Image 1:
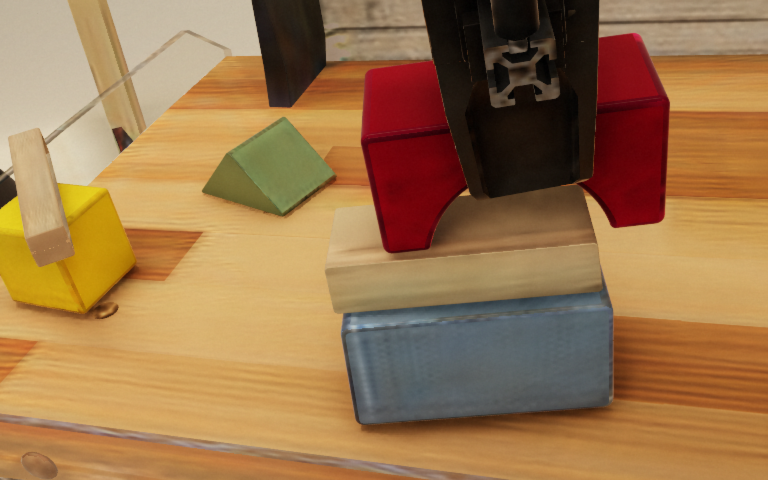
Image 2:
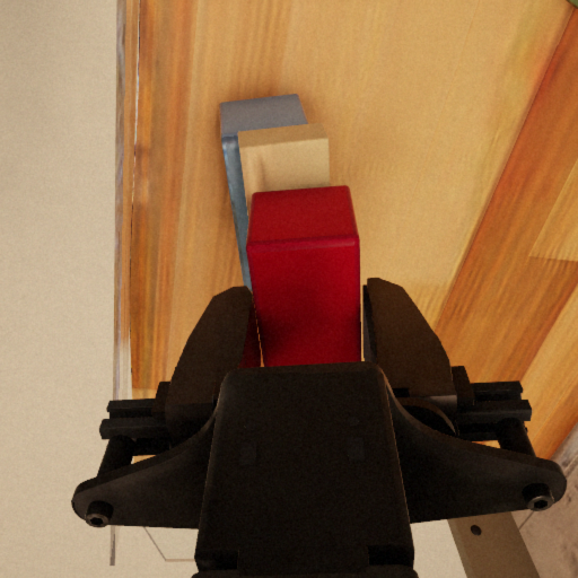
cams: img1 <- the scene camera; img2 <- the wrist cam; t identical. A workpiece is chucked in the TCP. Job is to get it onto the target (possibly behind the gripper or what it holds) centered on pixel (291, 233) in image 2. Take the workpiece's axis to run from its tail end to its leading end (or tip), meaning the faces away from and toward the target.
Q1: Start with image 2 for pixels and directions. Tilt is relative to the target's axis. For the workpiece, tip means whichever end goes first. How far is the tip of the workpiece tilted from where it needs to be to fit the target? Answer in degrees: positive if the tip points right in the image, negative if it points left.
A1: +5.5°

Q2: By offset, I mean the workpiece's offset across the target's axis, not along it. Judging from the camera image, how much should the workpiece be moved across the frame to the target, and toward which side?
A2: 2.5 mm toward the left

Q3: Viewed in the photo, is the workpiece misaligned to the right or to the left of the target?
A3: Right

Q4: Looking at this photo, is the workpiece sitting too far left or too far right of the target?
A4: It's sitting too far right.

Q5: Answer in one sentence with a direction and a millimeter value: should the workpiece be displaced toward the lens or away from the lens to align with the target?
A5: It should be displaced 14.0 mm toward the lens.

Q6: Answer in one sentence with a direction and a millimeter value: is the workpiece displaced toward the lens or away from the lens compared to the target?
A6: It is displaced 14.0 mm away from the lens.

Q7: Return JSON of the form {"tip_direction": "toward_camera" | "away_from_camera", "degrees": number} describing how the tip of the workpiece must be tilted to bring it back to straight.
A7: {"tip_direction": "toward_camera", "degrees": 1.5}
